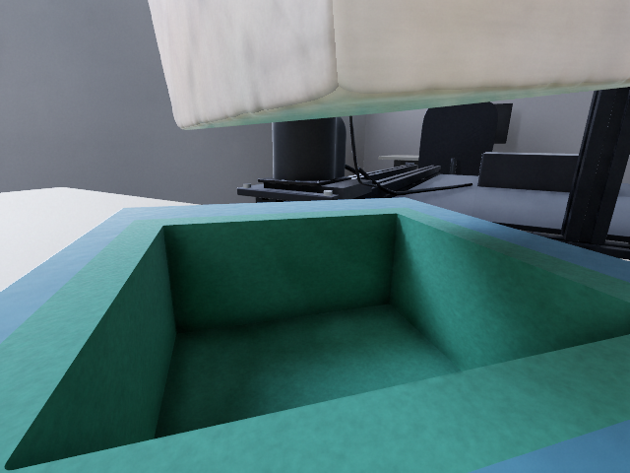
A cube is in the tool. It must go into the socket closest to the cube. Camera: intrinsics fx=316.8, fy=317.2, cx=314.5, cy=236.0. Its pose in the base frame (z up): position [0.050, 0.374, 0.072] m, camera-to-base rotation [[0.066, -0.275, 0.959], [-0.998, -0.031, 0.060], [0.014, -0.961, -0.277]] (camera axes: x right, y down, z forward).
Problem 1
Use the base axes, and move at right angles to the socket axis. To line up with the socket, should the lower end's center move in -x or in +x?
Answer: -x
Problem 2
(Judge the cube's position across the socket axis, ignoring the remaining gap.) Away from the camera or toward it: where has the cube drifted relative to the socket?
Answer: Away from it
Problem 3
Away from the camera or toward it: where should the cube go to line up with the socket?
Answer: Toward it
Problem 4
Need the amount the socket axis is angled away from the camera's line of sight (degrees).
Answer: 70
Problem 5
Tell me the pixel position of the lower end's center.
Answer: (383, 110)
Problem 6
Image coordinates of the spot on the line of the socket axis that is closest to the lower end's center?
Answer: (335, 104)
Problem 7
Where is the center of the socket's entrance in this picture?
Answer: (330, 256)
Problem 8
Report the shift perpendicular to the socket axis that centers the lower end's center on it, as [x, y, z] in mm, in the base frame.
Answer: [-11.0, 11.2, 0.0]
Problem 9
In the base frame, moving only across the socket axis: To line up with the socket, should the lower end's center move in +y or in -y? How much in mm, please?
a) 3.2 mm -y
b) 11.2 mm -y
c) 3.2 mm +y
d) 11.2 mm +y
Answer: d
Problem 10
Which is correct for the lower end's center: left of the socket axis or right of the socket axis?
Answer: Right
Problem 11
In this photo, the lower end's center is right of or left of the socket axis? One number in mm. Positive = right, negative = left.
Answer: 10.4
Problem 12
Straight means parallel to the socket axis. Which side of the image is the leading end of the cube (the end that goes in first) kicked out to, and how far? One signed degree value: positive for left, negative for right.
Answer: -5°
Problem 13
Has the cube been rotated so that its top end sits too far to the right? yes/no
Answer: no
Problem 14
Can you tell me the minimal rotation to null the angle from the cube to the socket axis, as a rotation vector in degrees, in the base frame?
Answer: [6, 4, 0]
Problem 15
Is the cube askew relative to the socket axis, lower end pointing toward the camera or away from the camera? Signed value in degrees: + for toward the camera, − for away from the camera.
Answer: -4
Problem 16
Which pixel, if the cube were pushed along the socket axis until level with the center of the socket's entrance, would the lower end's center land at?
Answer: (374, 244)
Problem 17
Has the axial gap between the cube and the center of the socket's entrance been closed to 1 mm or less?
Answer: No
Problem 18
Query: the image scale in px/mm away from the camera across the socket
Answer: 1.5
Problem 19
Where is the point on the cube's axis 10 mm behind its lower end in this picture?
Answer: (383, 62)
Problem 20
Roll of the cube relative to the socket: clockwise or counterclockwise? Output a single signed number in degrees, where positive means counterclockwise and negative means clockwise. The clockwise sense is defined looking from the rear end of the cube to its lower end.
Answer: 14
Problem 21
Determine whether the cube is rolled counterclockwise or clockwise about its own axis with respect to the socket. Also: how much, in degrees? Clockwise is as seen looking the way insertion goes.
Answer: 14° counterclockwise
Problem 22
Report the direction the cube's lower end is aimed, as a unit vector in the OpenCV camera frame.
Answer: [0.09, 0.94, 0.34]
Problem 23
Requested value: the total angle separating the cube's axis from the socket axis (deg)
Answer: 7
